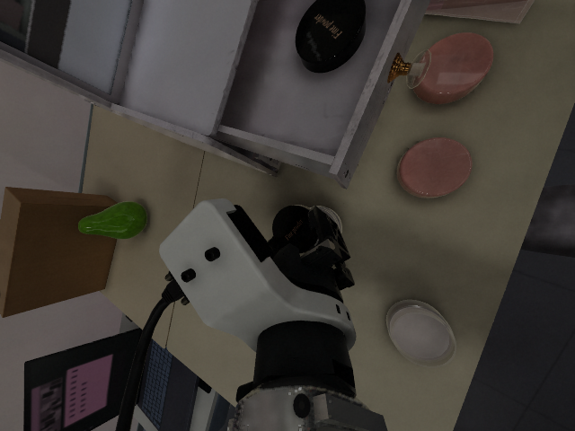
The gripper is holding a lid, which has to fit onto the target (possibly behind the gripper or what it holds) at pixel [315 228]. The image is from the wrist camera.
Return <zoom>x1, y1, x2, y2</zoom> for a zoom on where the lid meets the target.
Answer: <zoom>230, 180, 350, 300</zoom>
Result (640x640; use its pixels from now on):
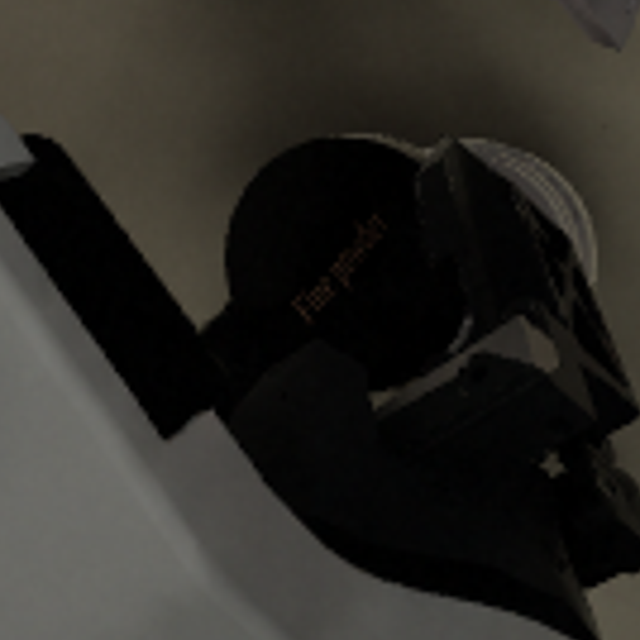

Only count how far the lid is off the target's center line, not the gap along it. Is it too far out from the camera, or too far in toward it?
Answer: Too far out from the camera, 18.6 mm.

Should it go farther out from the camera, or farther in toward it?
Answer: Farther in toward the camera, 18.6 mm.

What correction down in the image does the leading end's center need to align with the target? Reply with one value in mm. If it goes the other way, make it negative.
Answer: 5.0

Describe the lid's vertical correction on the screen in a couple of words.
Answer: Move it down

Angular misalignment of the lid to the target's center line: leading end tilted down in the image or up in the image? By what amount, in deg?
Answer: up, 6°

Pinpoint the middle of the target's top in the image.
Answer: (457, 261)

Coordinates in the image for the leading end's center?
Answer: (359, 257)

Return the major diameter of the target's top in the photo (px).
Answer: 233 px

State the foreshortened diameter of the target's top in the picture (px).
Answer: 223 px

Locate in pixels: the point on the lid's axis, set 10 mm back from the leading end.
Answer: (344, 266)

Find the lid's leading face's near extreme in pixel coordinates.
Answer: (480, 231)

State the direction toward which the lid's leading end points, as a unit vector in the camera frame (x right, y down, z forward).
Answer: [0.36, -0.10, 0.93]

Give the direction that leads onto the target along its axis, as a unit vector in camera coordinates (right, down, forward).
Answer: [0.38, 0.01, 0.93]

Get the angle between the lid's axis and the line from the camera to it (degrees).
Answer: 20°

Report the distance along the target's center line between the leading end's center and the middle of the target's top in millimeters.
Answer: Can't tell exactly when looking along the axis: probably 0 to 16 mm. A side view would settle it.

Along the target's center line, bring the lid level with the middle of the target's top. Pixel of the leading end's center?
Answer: (368, 256)
